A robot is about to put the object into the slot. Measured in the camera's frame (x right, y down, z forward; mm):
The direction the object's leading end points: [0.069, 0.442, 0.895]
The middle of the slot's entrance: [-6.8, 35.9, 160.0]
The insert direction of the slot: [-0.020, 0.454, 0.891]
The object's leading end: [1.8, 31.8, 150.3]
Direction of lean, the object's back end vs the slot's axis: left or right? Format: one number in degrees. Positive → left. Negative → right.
5

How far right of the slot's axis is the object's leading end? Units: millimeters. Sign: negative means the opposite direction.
8.4

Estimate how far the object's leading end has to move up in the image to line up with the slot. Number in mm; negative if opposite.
0.7

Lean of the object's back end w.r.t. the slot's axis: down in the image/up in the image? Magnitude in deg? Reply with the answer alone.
down, 1°
